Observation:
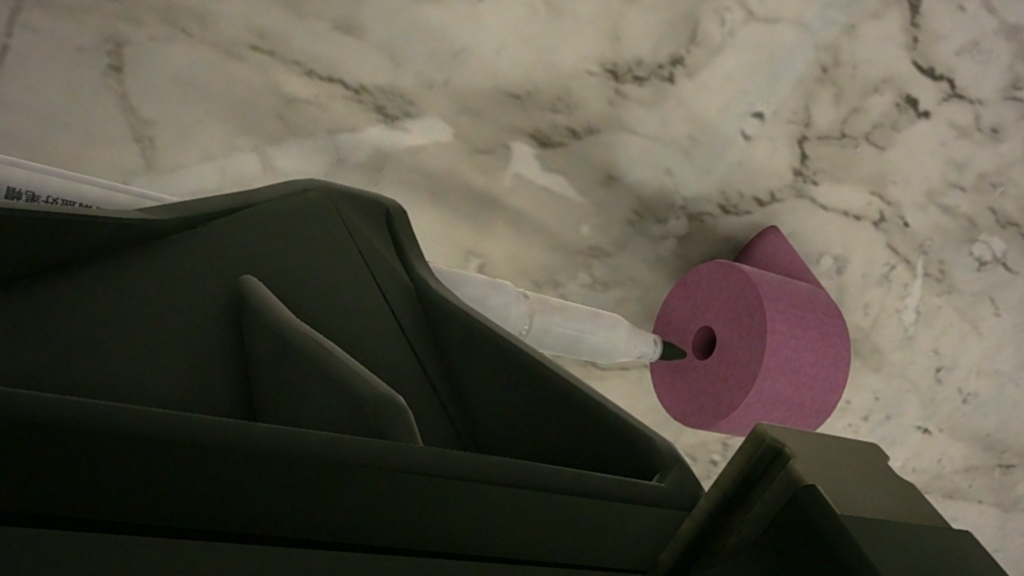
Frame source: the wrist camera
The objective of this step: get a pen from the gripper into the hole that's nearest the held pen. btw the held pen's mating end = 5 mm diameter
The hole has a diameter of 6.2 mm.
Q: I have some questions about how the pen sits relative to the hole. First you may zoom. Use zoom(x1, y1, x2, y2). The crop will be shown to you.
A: zoom(560, 210, 810, 460)
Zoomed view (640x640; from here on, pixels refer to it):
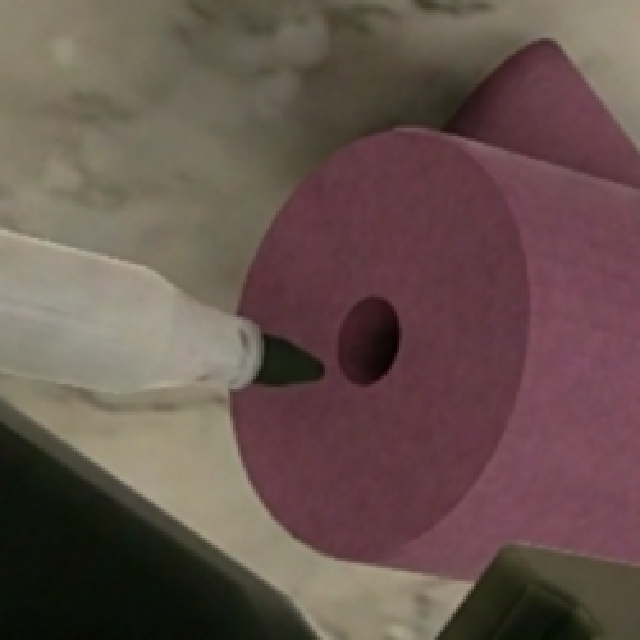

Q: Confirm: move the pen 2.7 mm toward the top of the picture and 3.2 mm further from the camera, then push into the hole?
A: Yes. It's already straight, so go ahead.
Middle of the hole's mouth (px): (368,341)
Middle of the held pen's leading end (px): (322,372)
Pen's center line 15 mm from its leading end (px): (141,332)
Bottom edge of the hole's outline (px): (358,385)
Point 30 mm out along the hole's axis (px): (6,257)
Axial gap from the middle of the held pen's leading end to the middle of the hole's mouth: 6.2 mm
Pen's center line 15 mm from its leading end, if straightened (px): (140,332)
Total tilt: 0.2°
